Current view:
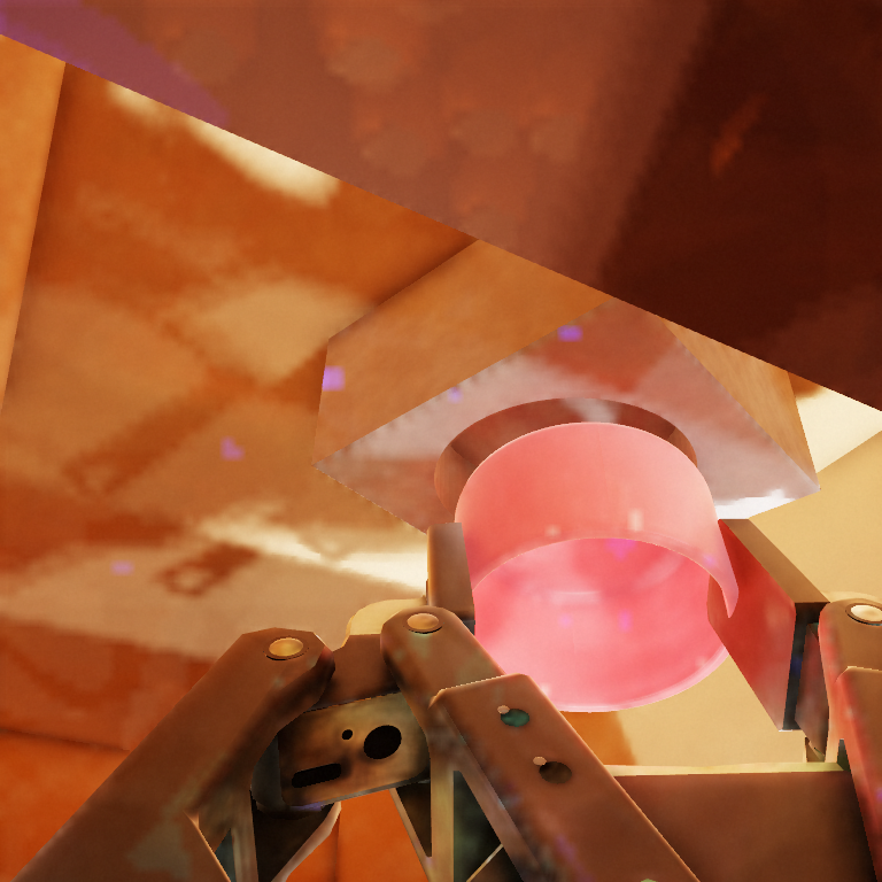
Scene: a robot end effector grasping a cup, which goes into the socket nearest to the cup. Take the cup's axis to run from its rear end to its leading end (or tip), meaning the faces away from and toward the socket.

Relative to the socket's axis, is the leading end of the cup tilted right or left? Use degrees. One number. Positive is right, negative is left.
-1
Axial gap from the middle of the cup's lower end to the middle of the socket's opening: 6.6 mm
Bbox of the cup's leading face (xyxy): [460, 418, 704, 589]
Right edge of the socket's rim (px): [697, 471]
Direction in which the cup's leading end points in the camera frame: [0.04, -0.65, 0.76]
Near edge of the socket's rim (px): [556, 398]
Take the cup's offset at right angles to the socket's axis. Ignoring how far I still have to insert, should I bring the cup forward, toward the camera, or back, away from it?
I should bring it forward.
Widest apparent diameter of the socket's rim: 263 px
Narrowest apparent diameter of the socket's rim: 148 px
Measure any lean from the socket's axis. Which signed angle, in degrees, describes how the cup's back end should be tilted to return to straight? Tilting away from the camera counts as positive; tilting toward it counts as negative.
+12°
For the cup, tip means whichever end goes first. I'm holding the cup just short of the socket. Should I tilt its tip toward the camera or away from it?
Toward the camera.
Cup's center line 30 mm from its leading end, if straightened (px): [591, 645]
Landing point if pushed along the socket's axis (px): [578, 485]
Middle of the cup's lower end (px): [580, 511]
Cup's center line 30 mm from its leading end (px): [592, 626]
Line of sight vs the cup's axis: 45°
